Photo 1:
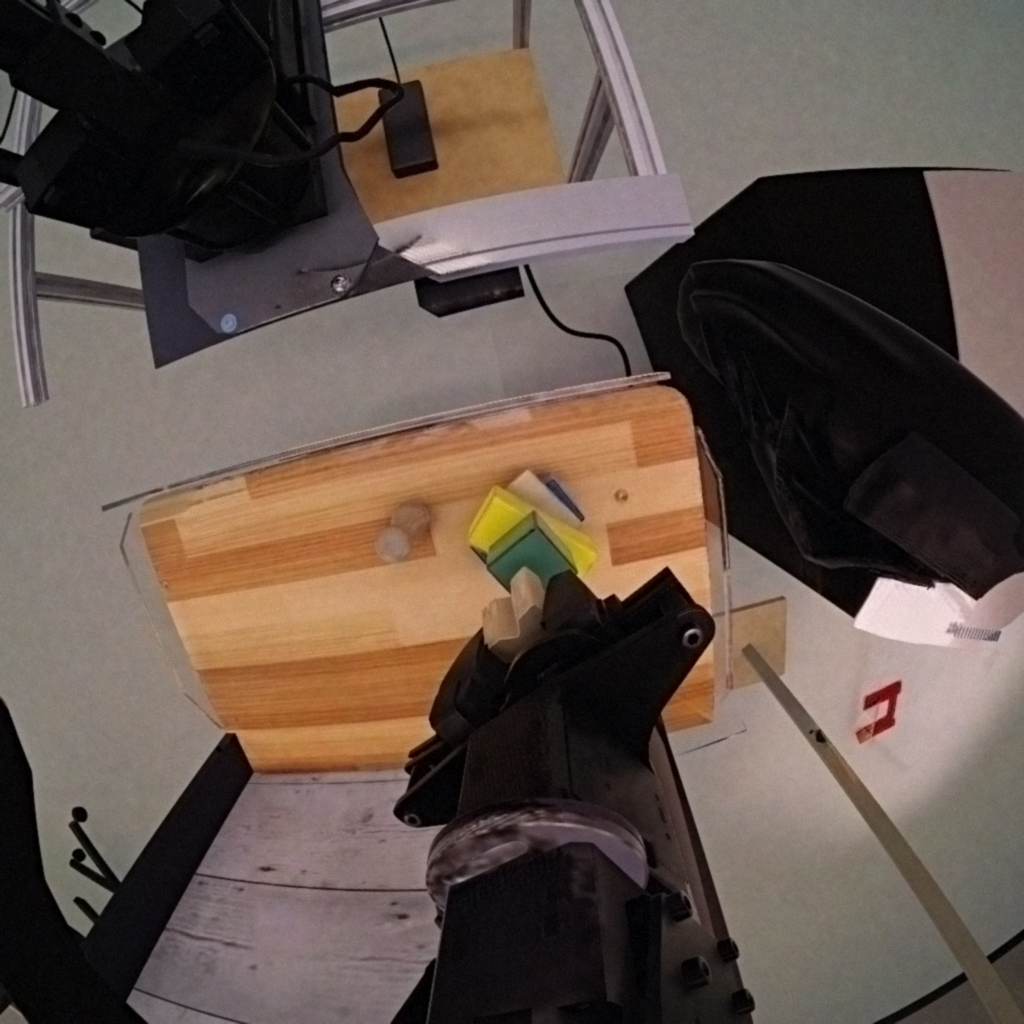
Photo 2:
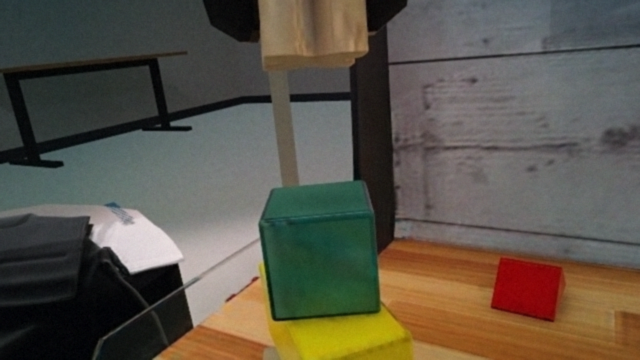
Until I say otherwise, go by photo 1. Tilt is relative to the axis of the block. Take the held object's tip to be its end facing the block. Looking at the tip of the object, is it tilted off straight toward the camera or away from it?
Toward
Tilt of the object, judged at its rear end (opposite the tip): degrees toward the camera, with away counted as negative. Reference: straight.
-9°
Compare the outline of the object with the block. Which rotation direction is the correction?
Clockwise
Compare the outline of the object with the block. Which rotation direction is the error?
Counterclockwise
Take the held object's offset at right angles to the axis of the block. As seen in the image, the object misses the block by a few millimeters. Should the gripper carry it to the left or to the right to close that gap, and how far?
To the right, 3 mm
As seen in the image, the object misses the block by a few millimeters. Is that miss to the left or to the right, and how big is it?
To the left, 3 mm
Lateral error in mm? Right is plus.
-3 mm
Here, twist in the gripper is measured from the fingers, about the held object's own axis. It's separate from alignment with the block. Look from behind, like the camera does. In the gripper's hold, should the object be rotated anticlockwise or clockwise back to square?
It should be rotated clockwise by 9 degrees.
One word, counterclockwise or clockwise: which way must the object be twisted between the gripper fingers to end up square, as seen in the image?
clockwise
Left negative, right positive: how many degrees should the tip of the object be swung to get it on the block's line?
5°
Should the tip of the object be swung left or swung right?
It should be swung right.
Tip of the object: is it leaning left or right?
Left.
